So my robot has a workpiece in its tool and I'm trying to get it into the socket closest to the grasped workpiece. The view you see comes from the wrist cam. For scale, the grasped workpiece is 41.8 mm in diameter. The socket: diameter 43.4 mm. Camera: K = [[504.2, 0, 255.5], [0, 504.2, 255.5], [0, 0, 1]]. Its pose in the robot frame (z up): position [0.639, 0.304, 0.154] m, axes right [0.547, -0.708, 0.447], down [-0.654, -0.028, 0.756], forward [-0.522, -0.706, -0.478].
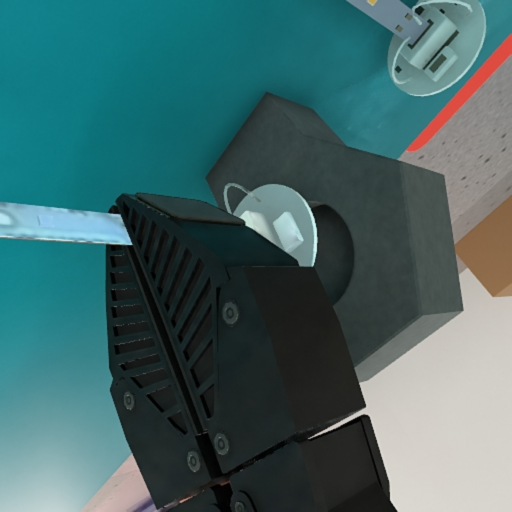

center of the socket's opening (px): (306, 257)
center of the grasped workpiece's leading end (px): (269, 245)
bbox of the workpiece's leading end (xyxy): [229, 185, 318, 306]
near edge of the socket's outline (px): (354, 260)
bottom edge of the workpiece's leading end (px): (264, 306)
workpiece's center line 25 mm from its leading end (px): (214, 237)
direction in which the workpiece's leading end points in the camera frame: [0.70, 0.08, 0.71]
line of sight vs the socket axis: 39.3°
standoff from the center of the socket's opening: 24.0 mm
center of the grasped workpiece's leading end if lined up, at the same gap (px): (262, 255)
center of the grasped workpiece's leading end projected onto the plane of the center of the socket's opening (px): (313, 248)
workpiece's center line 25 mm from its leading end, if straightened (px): (214, 242)
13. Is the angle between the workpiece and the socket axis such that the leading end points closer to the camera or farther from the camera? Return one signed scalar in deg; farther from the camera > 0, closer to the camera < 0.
+0.1
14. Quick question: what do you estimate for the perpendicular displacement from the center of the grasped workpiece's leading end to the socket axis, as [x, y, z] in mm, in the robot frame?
[-4.9, 0.0, 0.5]
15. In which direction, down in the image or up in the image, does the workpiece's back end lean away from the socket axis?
up
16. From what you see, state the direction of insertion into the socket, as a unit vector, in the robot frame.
[0.00, -1.00, 0.00]
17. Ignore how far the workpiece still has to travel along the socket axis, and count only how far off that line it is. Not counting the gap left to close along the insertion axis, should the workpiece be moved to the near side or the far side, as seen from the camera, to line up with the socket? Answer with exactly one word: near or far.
far
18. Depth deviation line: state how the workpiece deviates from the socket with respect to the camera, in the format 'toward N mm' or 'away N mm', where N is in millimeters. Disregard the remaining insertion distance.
toward 3.2 mm
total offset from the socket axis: 4.9 mm
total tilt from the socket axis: 2.9°
